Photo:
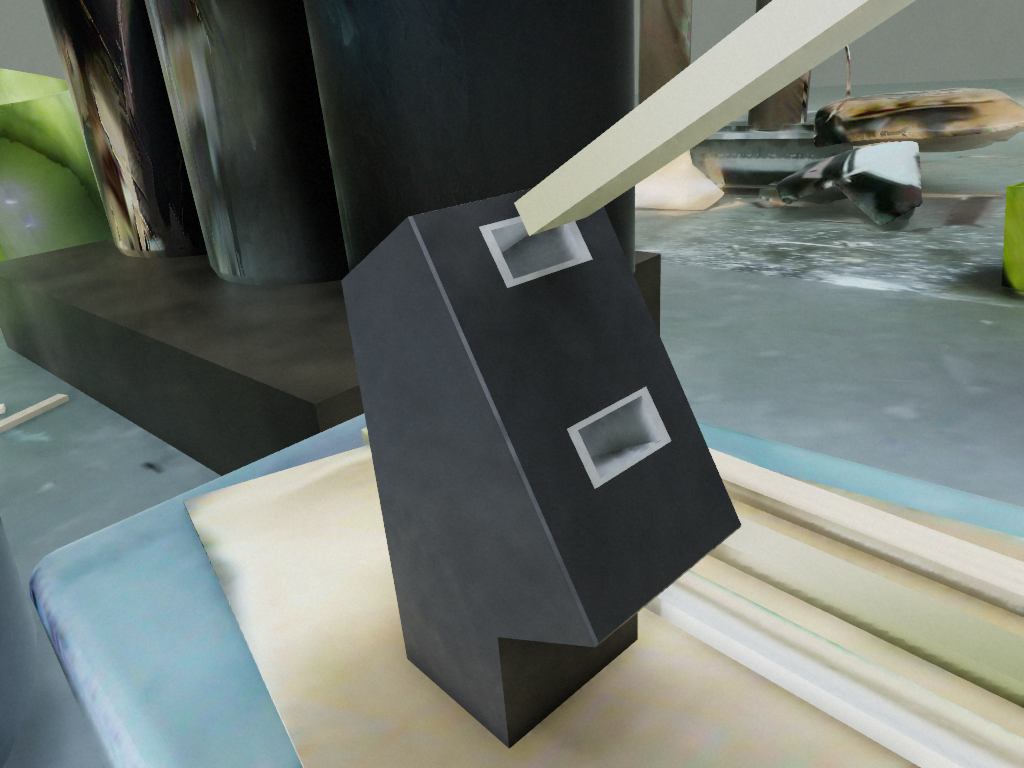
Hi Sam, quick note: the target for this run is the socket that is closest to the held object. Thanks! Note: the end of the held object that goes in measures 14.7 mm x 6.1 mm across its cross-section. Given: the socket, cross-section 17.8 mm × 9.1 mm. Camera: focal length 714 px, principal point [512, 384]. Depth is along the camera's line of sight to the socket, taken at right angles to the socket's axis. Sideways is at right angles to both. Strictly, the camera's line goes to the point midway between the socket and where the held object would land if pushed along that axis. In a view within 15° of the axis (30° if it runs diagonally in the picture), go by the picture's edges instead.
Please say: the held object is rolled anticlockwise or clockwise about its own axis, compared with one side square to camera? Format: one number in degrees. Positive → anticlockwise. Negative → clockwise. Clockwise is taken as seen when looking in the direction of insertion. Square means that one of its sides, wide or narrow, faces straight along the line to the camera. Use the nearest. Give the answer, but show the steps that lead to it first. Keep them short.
Across its leading end, its midline runs from [543, 195] to [557, 227]
Square to the camera, that would run from [540, 196] to [560, 225]
So it's rolled about 13° clockwise
Answer: -13
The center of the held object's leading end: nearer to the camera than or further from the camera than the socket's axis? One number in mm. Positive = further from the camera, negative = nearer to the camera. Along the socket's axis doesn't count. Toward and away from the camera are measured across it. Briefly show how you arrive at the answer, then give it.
Leading end at [550, 211], socket at [538, 243]
Gap along the axis ≈ 3.8 mm
Pushed straight in, it lands at [538, 220]
Its miss has a component of 12.3 px further from the camera
Scale that way ≈ 4.07 px/mm
Offset = 12.3 / 4.07 = 3.0 mm
Answer: +3.0
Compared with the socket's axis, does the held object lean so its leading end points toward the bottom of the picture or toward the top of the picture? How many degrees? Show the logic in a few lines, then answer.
Leading end at [550, 211]
50 mm back along its center line: [801, 31]
If it were straight, that would be at [801, 32]
The difference has a component of 1.6 px toward the top of the picture
At about 8.6 px/mm, that's 1.6 / 8.6 = 0.2 mm
Its tail end leans asin(0.2 / 50) = 0° that way
Answer: 0°
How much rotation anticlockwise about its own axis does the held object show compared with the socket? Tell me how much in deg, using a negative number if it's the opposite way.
+1
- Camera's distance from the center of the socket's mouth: 12.9 cm
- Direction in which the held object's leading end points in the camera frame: [-0.55, 0.23, 0.80]
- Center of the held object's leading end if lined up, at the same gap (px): [551, 235]
